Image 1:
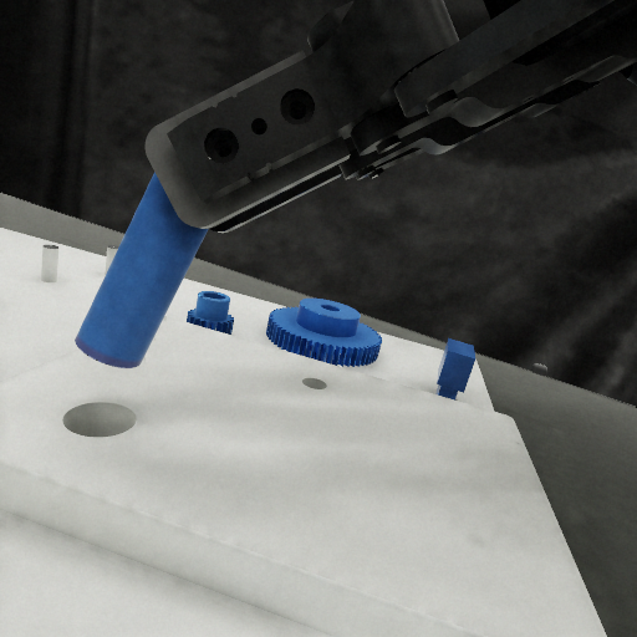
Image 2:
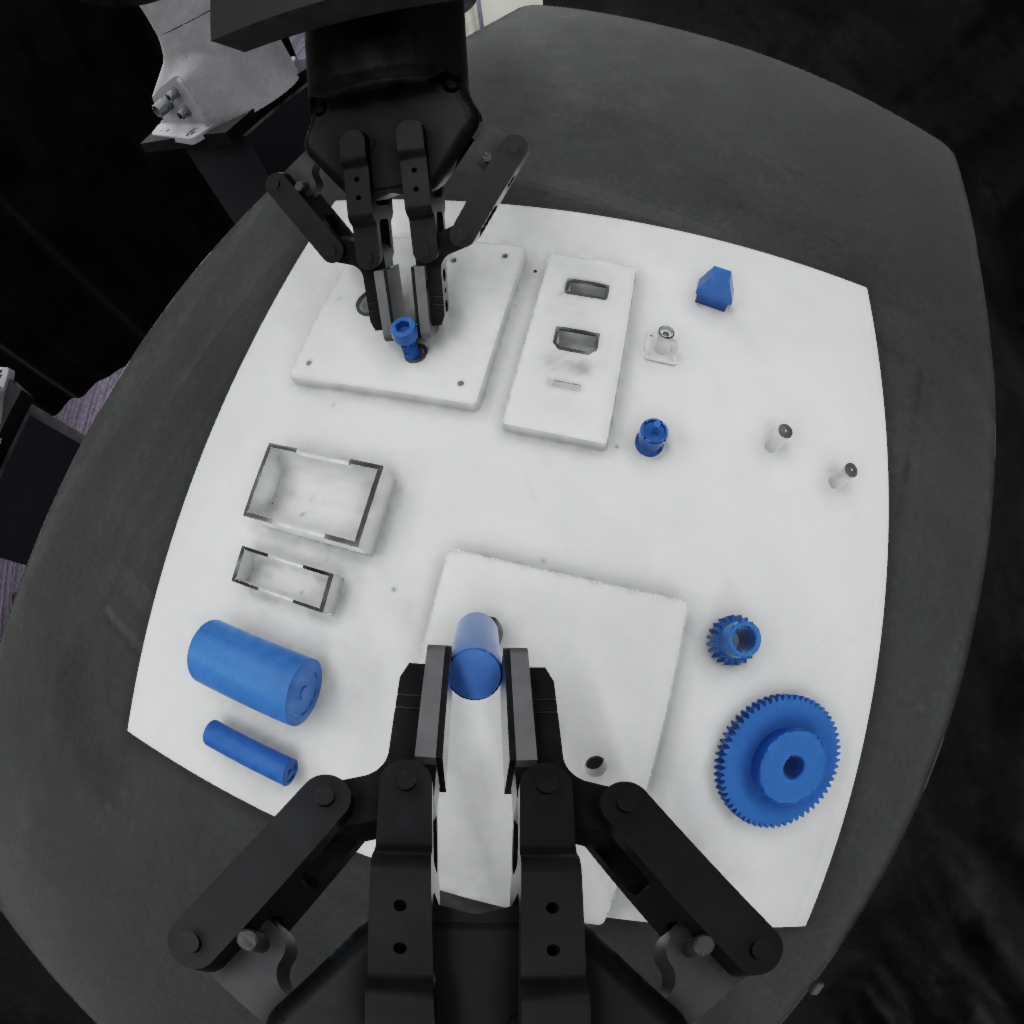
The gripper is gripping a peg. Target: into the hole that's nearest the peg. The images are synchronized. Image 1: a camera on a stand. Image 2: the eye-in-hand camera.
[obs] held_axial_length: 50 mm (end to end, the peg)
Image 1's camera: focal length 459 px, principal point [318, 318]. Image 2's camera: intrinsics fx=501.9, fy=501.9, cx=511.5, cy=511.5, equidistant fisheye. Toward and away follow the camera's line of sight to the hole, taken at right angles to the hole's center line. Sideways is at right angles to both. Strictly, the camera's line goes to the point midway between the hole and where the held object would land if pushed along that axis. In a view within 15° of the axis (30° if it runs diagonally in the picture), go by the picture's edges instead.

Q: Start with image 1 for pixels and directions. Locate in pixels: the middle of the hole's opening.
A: [100, 418]

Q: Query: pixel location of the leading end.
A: [108, 352]

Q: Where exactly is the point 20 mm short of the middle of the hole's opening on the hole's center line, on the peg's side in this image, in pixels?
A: [107, 346]

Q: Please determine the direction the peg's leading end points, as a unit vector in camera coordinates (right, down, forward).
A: [-0.48, 0.87, 0.11]

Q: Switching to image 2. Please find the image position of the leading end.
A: [476, 632]

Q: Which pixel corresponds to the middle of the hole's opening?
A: [482, 633]

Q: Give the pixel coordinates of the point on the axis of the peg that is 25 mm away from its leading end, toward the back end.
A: [476, 650]

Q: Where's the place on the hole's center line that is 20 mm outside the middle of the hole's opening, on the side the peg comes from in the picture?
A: [475, 631]

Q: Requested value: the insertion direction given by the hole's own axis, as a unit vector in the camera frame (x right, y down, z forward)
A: [0.08, 0.27, 0.96]

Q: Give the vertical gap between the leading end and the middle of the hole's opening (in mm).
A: 18

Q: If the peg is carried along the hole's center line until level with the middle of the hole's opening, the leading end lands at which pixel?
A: [483, 634]

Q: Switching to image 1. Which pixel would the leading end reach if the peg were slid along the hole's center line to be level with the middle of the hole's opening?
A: [101, 417]

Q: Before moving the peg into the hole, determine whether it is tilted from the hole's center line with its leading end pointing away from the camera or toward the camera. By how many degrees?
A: 1.5 degrees toward

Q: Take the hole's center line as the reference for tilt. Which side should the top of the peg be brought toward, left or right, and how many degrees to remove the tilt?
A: Left, 18.0°

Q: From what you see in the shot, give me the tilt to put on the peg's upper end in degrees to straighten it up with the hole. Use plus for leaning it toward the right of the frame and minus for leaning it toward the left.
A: -18.0°

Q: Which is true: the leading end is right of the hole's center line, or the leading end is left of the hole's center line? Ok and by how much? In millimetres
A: 0 mm

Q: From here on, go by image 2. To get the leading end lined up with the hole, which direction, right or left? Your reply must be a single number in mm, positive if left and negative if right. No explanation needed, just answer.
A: 0
